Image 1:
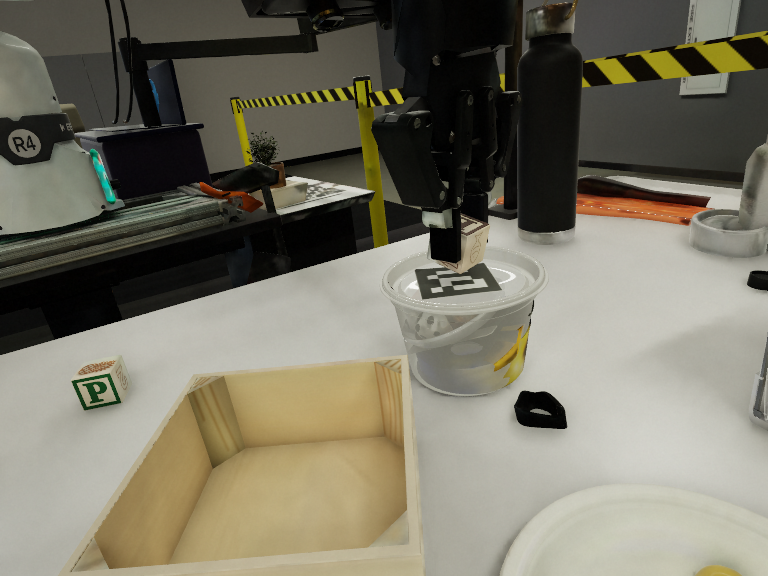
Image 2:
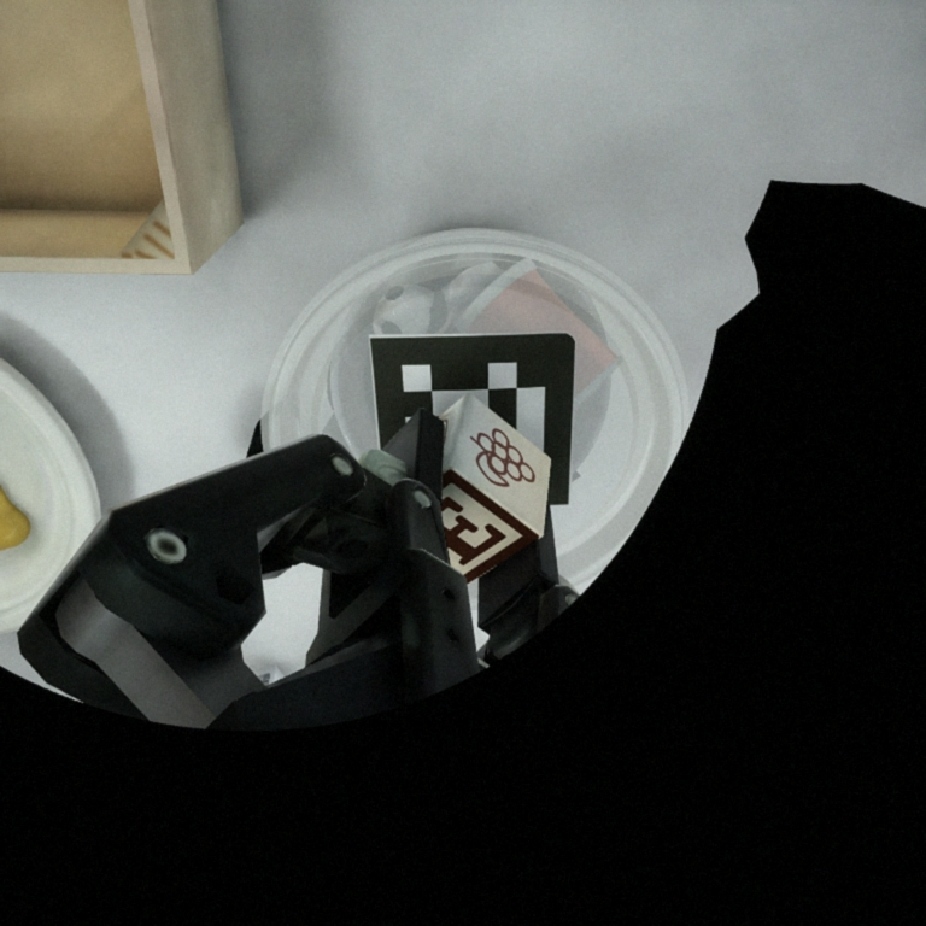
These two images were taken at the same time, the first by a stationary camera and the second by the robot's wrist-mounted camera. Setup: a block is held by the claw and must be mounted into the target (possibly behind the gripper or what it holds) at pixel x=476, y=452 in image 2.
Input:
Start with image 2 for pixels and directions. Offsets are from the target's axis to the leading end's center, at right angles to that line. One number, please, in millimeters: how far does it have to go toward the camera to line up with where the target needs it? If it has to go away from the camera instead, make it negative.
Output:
-4.5 mm
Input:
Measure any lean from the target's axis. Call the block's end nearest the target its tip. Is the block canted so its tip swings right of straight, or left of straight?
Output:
Right
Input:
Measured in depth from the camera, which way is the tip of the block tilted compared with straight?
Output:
Toward the camera
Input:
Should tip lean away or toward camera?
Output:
away
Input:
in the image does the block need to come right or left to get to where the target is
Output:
right
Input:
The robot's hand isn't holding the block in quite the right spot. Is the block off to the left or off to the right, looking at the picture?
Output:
It's off to the left.
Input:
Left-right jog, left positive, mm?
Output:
-0.7 mm
